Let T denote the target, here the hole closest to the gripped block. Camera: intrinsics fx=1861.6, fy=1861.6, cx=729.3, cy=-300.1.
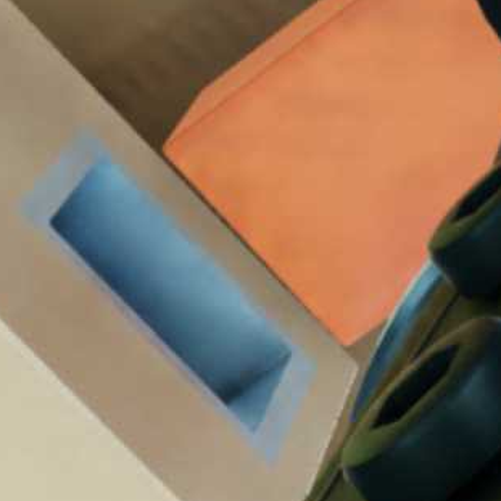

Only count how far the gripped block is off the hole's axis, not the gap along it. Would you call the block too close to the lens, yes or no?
No

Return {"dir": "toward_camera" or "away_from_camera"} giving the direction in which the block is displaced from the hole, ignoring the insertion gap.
{"dir": "away_from_camera"}
